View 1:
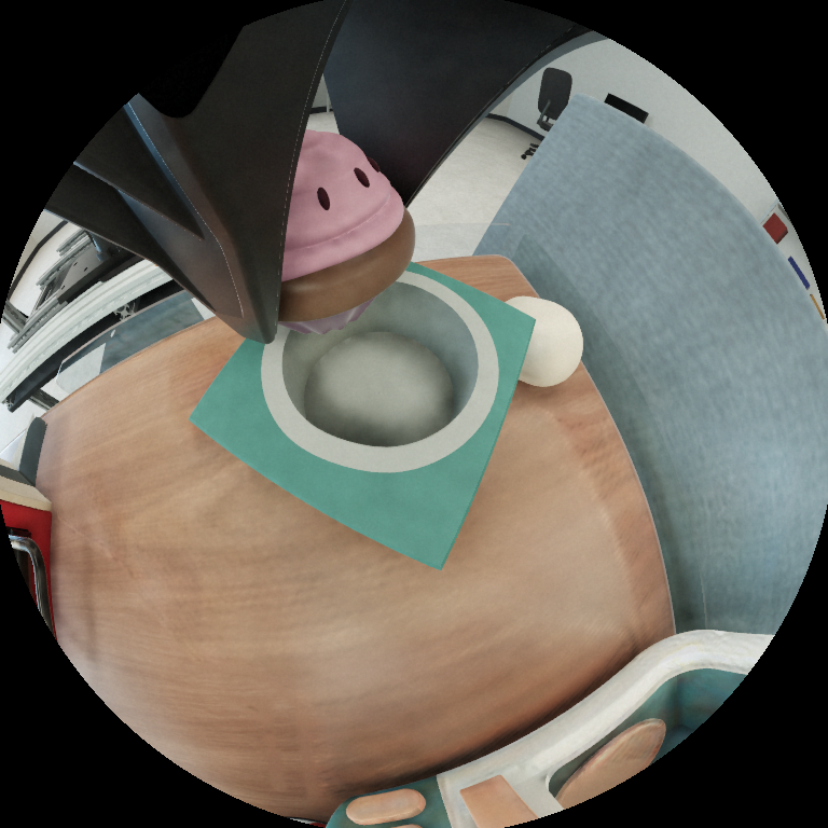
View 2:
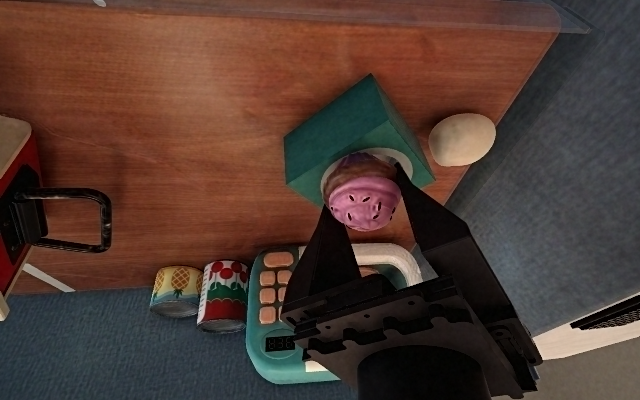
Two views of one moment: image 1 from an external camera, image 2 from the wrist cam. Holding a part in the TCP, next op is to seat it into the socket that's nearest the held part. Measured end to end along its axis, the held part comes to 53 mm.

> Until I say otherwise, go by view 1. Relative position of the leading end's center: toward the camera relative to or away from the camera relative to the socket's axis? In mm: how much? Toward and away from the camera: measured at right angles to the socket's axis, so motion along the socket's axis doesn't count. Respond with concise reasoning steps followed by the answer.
View 1: leading end at (325,302), socket at (380,348)
View 2: leading end at (357,165), socket at (366,181)
Let g be the gap along the axis, d the offset away from view 1's camera, and s the offset to the right in view 1
s ≈ -15.0 mm
In view 1 it looks 14.4 mm out along the axis: 0.56 g + 0.82 d + 0.13 s = 14.4
In view 2 it looks -12.5 mm out along the axis: 0.78 g - 0.53 d + 0.33 s = -12.5
Solving: g = 2.6 mm, d = 18.1 mm
So: 18.1 mm away

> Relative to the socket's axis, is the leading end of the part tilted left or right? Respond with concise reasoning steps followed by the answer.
Leading end at (325,302)
30 mm back along its center line: (306,219)
If it were straight, that would be at (312,219)
The difference has a component of 5.8 px left
At about 4.21 px/mm, that's 5.8 / 4.21 = 1.4 mm
Its back end leans asin(1.4 / 30) = 3° that way, so its leading end points right
So: right

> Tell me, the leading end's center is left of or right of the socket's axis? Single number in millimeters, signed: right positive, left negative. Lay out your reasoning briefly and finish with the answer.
Leading end at (325,302), socket at (380,348)
Gap along the axis ≈ 2.7 mm
Pushed straight in, it lands at (326,307)
Its miss has a component of 50.2 px left
Scale that way ≈ 3.33 px/mm
Offset = 50.2 / 3.33 = 15.1 mm
So: -15.1

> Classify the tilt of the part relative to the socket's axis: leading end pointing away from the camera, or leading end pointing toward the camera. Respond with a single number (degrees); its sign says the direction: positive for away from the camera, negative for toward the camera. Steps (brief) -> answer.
If it were straight, the part would be seen about 44° from end-on
It's seen about 45° from end-on
Its back end leans 45 - 44 = 1° away from the camera, so its leading end points toward the camera
So: -1
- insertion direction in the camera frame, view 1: [-0.12, 0.36, 0.92]
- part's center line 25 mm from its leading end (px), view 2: (362,192)
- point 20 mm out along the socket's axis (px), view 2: (371,202)
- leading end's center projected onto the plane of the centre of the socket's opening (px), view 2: (356,162)

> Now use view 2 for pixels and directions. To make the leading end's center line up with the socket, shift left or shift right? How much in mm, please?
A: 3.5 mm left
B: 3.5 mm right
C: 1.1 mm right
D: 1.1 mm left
B
